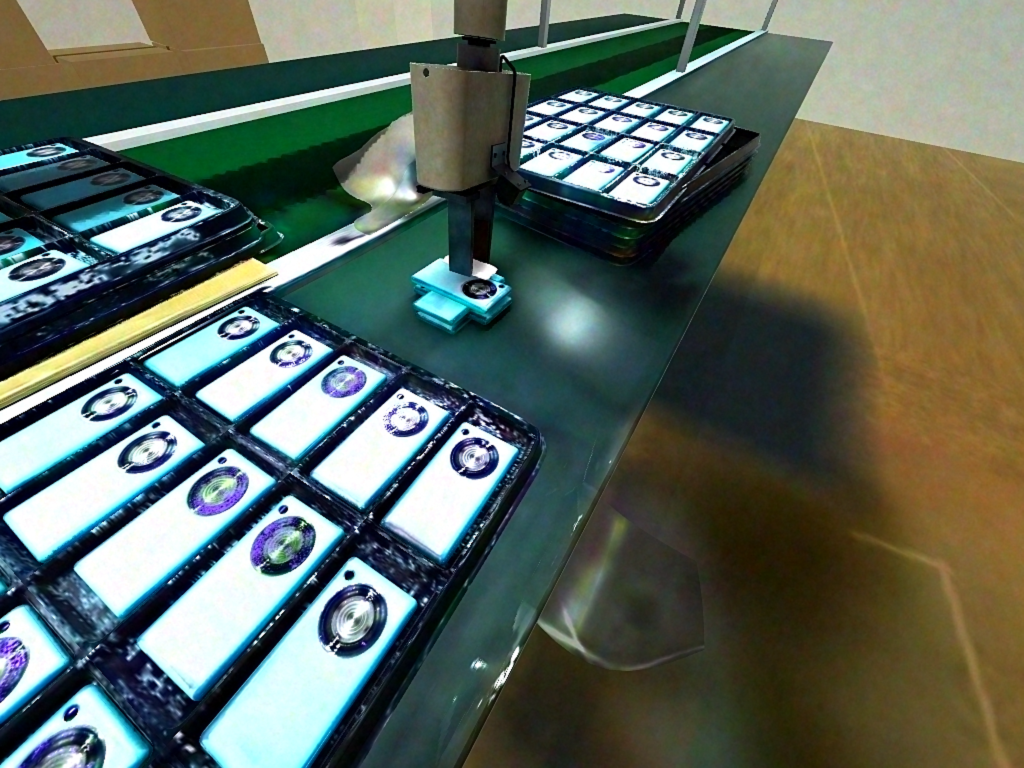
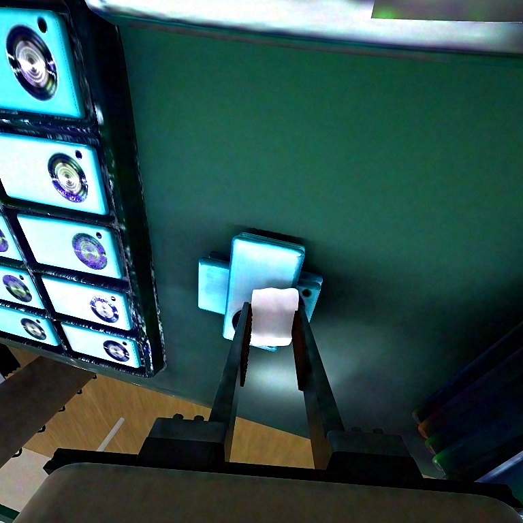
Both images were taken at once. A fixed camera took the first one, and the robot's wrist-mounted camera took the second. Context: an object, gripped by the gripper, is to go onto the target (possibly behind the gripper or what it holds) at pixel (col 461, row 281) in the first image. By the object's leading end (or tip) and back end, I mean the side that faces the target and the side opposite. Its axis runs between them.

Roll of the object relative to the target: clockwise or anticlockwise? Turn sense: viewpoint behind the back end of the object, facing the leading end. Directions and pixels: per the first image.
Anticlockwise
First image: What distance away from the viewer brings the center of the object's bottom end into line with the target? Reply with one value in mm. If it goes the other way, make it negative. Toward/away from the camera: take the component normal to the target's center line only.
-11.7
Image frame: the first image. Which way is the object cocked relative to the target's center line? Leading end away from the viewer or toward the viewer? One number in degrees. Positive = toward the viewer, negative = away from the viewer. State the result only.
5
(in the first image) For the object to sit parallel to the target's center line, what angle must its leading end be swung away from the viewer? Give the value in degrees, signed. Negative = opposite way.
5
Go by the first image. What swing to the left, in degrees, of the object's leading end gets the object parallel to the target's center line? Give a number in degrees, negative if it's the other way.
-8
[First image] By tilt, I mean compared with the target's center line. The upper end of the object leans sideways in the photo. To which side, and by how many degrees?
Right, 8°
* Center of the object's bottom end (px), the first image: [469, 266]
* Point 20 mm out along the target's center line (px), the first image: [460, 265]
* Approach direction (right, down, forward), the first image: [-0.06, 0.67, 0.74]
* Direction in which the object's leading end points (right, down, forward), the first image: [-0.19, 0.73, 0.65]
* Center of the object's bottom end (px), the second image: [273, 317]
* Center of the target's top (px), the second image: [257, 303]
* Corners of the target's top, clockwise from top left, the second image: [232, 238], [304, 254], [276, 353], [222, 338]
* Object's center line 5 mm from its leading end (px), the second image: [273, 322]
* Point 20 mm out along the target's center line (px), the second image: [251, 319]
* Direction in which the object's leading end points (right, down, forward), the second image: [0.04, -0.49, 0.87]
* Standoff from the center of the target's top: 11.0 mm
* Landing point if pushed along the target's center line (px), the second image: [275, 308]
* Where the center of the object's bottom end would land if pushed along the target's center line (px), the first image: [470, 275]
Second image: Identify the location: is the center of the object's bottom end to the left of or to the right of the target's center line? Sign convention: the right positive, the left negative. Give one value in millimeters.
15.7
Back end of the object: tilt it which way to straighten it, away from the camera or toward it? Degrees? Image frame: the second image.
Toward the camera, 3°
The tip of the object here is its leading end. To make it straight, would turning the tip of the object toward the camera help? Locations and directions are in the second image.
No
